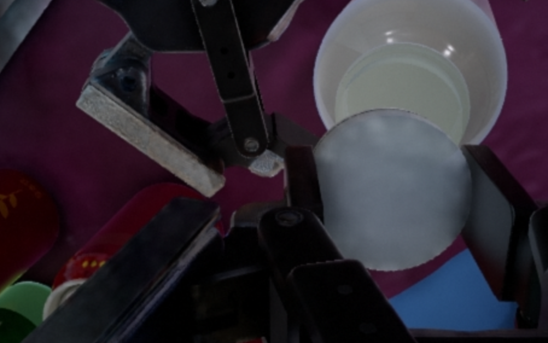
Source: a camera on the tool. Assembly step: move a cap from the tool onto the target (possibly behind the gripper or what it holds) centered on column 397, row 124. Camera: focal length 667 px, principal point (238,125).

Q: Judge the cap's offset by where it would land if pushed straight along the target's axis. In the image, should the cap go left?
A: No
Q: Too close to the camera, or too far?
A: Too far.
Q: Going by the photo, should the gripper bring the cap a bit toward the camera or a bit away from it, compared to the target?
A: A bit toward the camera, 8.4 mm.
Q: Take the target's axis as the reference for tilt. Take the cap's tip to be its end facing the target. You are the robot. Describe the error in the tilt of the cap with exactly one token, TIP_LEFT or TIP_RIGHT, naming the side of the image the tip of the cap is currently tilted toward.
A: TIP_LEFT
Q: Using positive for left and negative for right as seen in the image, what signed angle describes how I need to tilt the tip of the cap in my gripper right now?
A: -11°
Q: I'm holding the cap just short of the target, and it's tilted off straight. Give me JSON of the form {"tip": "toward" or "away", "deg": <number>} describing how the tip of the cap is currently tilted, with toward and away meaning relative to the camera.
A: {"tip": "away", "deg": 7}
